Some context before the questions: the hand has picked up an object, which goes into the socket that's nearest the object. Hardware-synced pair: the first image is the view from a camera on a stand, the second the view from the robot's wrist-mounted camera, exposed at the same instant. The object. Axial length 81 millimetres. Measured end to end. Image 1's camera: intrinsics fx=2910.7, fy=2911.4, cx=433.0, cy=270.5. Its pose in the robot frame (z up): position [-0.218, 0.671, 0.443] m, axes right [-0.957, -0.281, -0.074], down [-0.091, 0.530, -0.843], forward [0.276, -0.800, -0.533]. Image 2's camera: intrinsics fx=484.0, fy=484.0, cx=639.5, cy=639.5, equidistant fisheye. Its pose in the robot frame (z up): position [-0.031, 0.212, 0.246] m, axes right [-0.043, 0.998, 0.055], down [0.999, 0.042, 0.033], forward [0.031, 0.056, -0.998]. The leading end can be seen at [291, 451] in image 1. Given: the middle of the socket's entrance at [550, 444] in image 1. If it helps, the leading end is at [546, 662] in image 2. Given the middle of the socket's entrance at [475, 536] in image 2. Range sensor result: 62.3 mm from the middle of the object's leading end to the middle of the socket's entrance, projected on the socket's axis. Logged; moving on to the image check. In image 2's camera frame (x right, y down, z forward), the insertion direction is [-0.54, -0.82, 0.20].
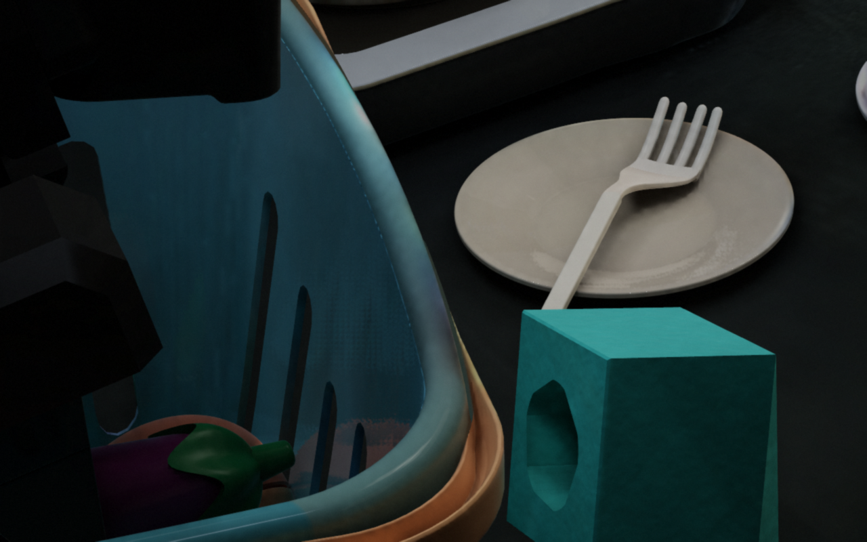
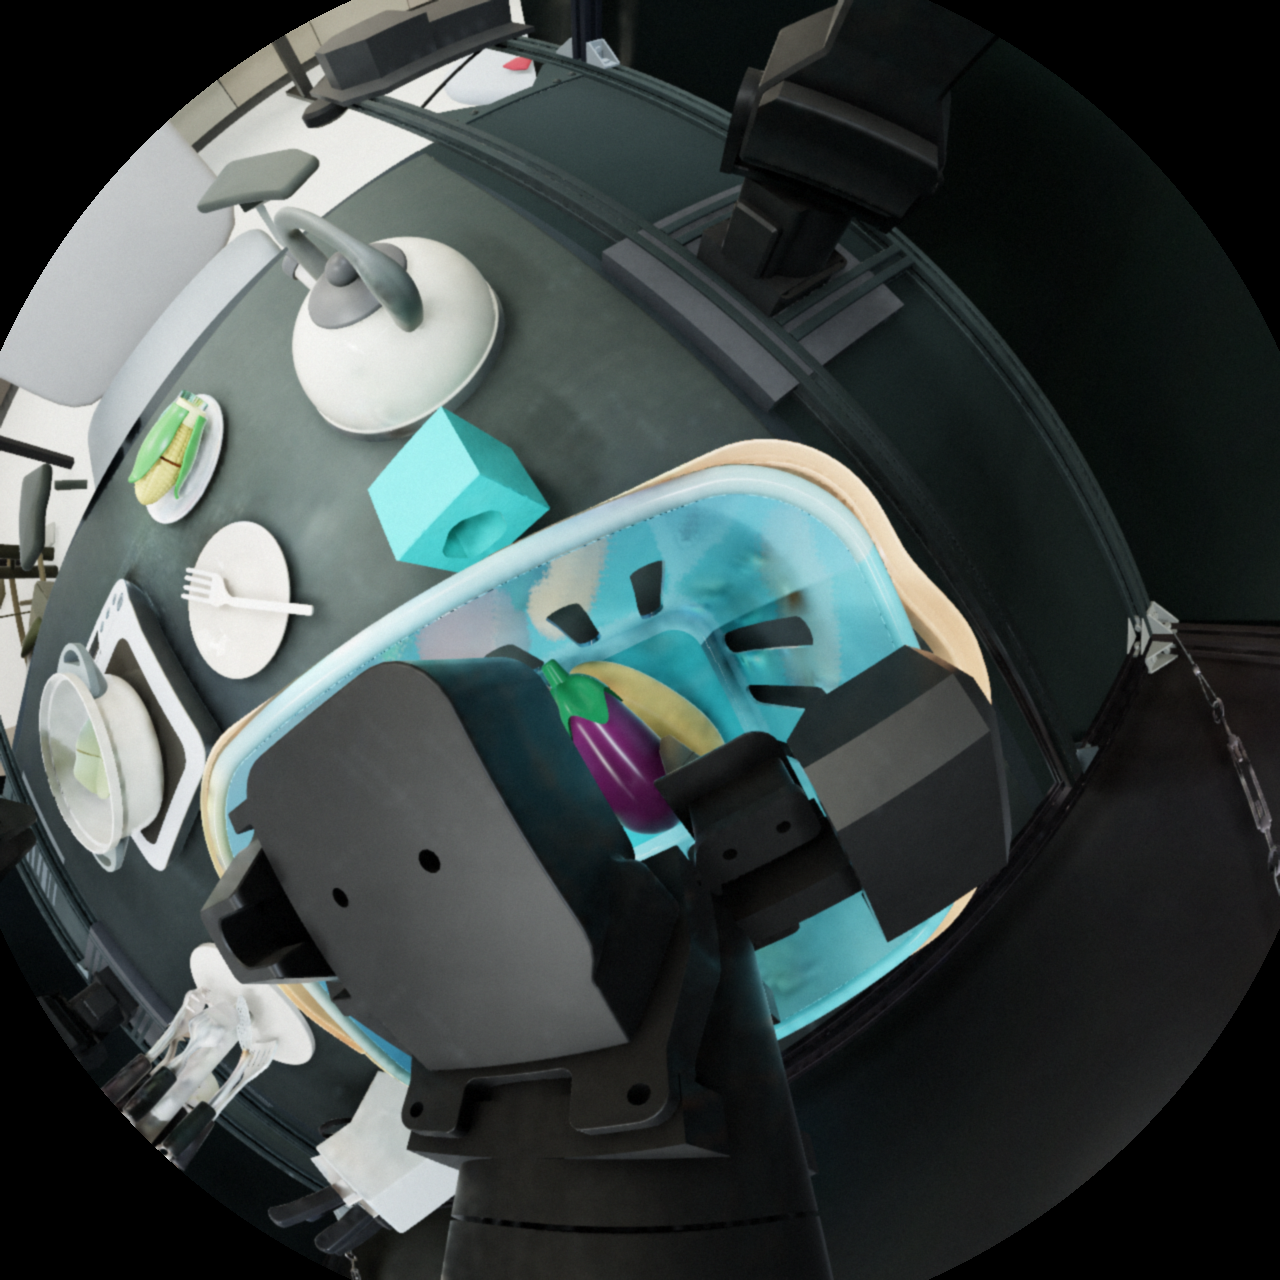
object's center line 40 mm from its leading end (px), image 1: [120, 512]
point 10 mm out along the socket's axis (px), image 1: [510, 446]
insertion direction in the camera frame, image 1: [0.93, -0.01, 0.37]
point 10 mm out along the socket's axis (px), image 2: [485, 554]
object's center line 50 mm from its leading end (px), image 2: [627, 766]
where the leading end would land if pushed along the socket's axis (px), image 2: [474, 535]
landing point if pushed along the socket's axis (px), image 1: [550, 442]
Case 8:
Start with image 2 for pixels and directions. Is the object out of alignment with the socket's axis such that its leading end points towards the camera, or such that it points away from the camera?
towards
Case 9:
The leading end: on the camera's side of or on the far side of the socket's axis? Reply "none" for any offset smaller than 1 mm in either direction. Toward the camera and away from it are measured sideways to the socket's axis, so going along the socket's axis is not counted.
none
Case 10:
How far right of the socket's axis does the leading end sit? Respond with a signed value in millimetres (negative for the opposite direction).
-0.3
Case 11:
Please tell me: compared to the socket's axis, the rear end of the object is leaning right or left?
right
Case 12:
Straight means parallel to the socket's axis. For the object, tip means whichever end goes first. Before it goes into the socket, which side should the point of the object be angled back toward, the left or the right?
It should be angled back toward the right.
